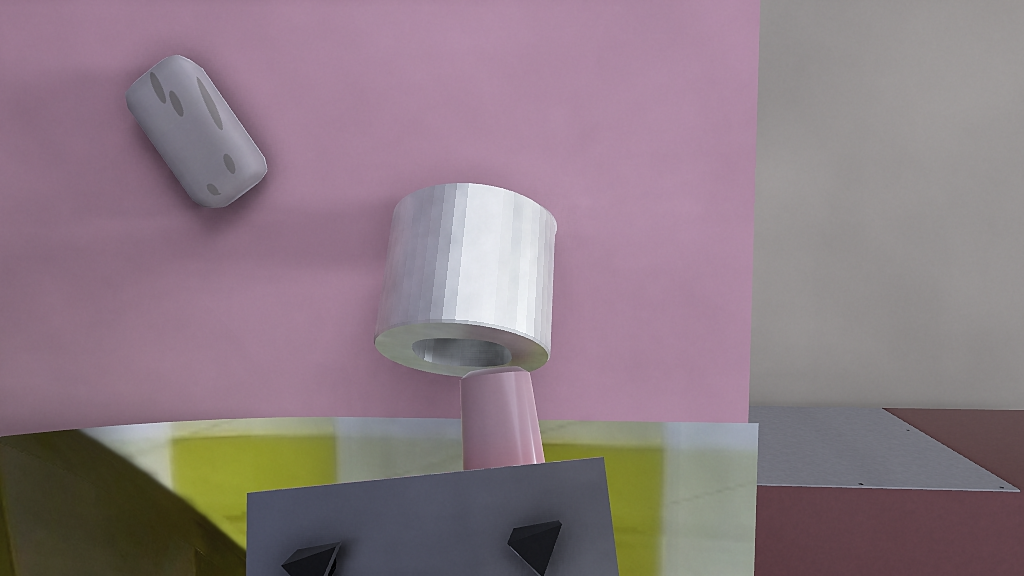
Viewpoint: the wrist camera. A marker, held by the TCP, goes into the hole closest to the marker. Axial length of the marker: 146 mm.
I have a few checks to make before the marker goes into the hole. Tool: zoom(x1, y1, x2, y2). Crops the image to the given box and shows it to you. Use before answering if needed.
zoom(360, 240, 630, 510)
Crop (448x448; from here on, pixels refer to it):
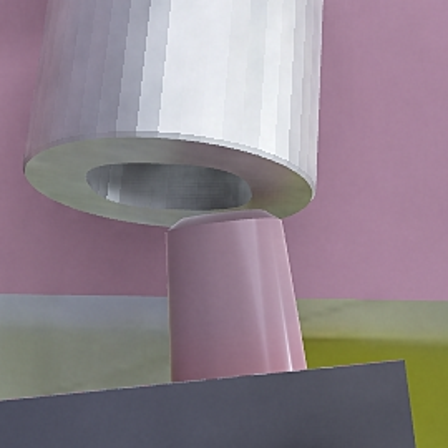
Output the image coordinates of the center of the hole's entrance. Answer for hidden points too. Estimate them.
(169, 188)
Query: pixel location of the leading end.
(222, 216)
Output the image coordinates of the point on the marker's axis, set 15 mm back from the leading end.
(234, 327)
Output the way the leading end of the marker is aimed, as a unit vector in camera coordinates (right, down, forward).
[-0.11, -0.96, 0.24]
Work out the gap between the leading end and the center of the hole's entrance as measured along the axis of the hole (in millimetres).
3 mm
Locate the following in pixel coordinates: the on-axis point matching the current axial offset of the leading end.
(167, 207)
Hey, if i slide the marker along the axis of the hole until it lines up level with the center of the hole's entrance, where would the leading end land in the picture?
(224, 197)
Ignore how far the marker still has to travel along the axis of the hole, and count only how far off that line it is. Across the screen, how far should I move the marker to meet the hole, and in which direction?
8 mm to the left
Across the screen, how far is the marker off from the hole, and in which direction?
8 mm to the right
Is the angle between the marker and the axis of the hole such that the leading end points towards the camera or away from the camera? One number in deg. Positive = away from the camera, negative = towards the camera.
-9
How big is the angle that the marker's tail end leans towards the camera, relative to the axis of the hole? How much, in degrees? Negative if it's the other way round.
-9
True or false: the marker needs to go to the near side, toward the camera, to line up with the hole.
True
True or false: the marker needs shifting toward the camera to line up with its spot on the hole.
True
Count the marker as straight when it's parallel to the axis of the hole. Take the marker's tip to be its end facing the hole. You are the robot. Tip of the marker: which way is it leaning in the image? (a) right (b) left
b
